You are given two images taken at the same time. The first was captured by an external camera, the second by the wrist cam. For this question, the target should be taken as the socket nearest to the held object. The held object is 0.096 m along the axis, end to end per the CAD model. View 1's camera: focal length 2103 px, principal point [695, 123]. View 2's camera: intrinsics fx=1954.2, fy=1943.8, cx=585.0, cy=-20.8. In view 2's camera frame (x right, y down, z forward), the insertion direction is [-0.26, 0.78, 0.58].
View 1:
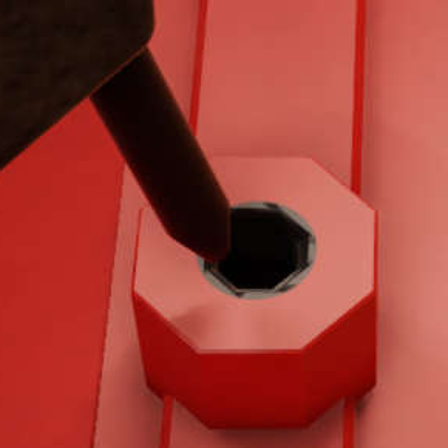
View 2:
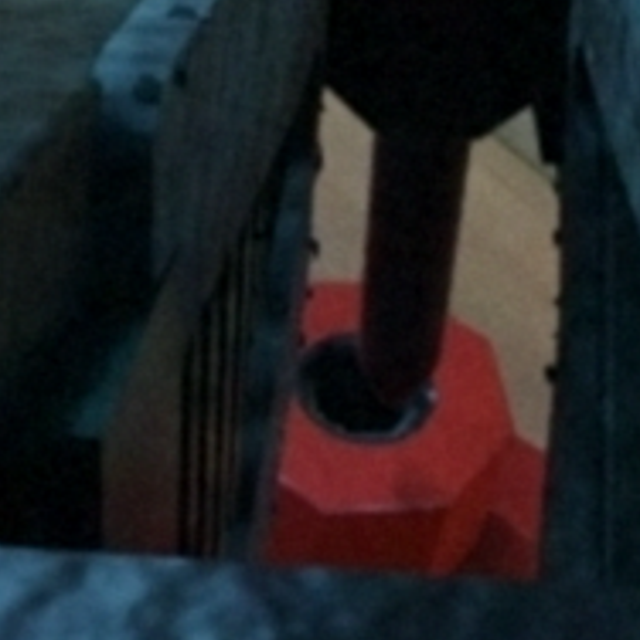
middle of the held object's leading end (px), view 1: [216, 252]
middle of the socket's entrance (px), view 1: [256, 249]
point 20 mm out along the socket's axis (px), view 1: [246, 118]
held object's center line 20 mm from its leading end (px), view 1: [143, 118]
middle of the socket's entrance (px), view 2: [364, 387]
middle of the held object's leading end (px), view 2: [394, 392]
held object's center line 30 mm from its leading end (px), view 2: [422, 145]
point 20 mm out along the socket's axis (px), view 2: [419, 199]
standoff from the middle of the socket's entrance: 5 mm
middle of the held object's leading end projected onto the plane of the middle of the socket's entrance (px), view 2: [381, 437]
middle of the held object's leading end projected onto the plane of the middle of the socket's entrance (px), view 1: [220, 283]

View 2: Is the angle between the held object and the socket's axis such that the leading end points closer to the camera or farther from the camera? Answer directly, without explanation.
farther

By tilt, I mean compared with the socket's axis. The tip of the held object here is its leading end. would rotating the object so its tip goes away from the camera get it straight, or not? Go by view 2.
no

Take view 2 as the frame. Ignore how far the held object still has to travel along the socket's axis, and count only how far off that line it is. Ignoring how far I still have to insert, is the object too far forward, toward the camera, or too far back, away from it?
It's too far forward.

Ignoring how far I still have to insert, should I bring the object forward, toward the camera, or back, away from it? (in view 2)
I should bring it back.

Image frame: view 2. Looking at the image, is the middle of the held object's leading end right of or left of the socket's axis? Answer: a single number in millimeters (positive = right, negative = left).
2

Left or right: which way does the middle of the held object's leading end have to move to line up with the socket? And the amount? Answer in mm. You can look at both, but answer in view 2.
left, 2 mm

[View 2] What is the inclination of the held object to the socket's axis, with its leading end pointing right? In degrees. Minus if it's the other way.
6

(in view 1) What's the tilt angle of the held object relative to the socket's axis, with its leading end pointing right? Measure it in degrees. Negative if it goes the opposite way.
14

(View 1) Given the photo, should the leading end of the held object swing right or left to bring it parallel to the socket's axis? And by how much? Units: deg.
left, 14 degrees
